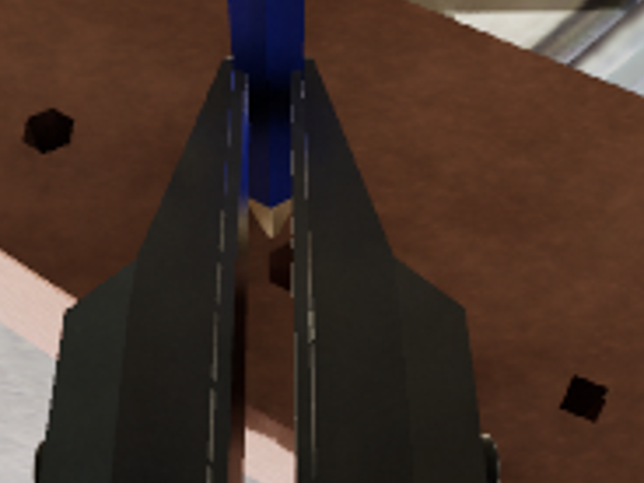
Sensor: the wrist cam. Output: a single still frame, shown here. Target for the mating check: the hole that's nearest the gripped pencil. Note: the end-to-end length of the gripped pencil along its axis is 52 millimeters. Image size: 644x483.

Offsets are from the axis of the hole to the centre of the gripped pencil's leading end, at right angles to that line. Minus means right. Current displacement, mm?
3 mm

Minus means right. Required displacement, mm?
-3 mm

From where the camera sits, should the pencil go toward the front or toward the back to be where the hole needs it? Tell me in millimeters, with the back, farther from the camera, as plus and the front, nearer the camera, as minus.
+2 mm

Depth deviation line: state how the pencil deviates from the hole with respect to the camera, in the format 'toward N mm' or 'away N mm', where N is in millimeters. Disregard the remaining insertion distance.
toward 2 mm

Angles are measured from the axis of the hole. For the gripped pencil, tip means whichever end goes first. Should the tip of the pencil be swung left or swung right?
It should be swung left.

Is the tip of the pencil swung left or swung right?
It's swung right.

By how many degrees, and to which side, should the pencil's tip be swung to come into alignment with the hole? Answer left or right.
2 degrees, left
